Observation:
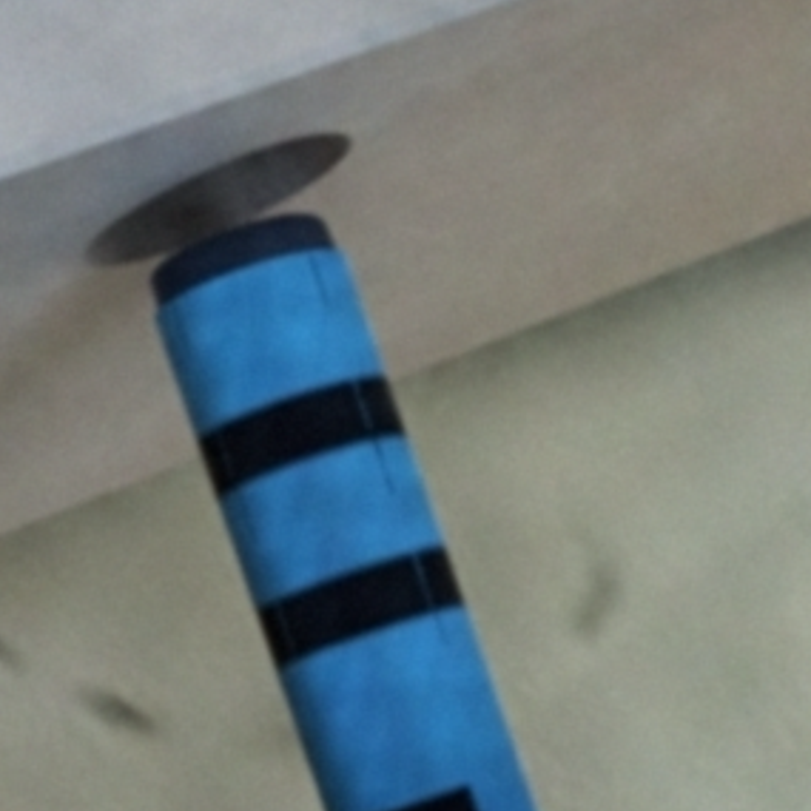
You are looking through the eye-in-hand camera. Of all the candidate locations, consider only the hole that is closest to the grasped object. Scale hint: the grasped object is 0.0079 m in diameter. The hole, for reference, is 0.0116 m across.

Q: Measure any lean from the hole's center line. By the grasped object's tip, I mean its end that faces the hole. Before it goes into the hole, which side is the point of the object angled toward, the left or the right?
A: It's angled toward the right.
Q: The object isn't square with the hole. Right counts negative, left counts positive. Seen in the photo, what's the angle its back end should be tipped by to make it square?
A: -5.2°
